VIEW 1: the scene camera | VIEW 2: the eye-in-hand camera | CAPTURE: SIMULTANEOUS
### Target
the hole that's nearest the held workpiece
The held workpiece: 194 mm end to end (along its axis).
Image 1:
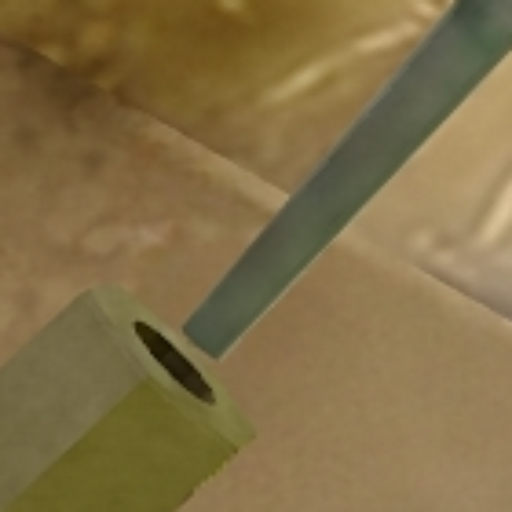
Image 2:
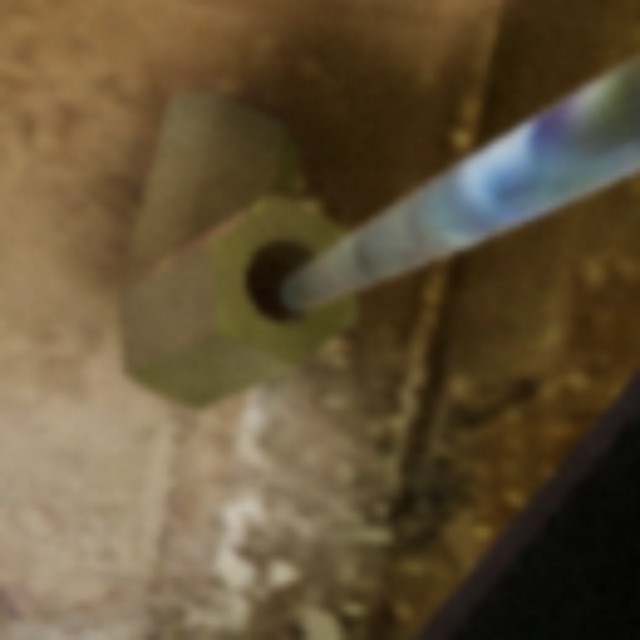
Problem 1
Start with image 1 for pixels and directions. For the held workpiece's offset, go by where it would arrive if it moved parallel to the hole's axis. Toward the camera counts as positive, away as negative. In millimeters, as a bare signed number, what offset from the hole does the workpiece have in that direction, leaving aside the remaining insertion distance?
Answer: 1.6
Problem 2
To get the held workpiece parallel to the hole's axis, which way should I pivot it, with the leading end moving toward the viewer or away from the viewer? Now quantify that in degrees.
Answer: 1 deg toward
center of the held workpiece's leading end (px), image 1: [201, 343]
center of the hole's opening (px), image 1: [175, 362]
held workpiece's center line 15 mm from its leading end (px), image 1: [344, 180]
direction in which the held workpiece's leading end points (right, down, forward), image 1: [-0.66, 0.75, 0.05]
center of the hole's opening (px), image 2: [284, 280]
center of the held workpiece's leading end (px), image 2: [298, 292]
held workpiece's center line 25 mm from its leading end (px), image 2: [366, 257]
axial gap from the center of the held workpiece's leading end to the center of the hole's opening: 2.5 mm
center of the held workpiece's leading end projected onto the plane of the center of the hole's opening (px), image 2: [289, 296]
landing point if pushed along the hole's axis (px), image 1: [174, 368]
